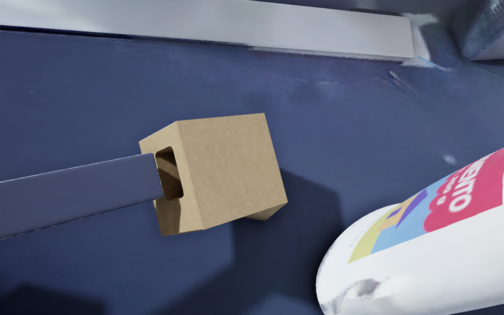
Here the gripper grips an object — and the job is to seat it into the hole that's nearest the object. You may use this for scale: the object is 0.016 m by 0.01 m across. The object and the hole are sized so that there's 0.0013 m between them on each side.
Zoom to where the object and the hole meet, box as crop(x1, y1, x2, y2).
crop(0, 20, 260, 280)
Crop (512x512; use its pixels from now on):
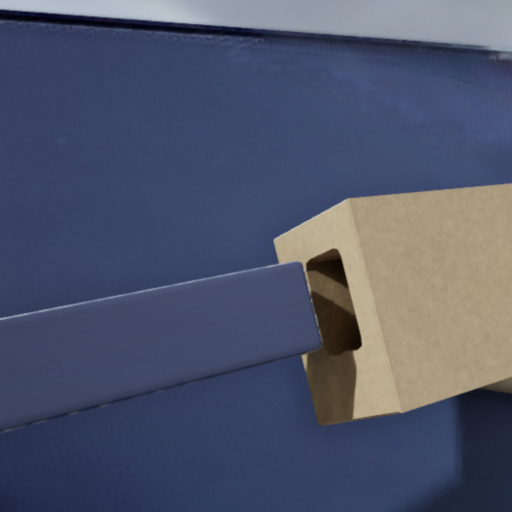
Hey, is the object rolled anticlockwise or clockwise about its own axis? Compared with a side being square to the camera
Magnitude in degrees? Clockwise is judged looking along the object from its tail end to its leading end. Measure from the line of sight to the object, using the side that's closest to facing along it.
4 deg anticlockwise
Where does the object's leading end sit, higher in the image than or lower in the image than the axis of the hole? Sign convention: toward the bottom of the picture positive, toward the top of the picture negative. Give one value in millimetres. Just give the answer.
-0.3
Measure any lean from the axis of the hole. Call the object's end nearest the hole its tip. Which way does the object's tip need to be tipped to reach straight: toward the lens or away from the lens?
Away from the lens, by 13°.
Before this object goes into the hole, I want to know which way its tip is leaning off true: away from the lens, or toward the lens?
Toward the lens
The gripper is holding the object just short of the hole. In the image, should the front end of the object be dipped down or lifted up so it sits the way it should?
down
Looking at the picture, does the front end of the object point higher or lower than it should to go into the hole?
higher
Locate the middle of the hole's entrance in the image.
(332, 303)
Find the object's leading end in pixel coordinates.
(306, 306)
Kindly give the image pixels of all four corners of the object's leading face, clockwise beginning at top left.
(288, 268), (303, 257), (325, 348), (309, 353)
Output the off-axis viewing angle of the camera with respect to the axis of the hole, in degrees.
58
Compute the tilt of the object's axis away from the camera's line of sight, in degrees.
73
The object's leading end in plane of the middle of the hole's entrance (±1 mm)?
no
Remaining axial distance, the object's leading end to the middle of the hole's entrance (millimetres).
5.2 mm
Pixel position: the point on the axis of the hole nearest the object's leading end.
(307, 308)
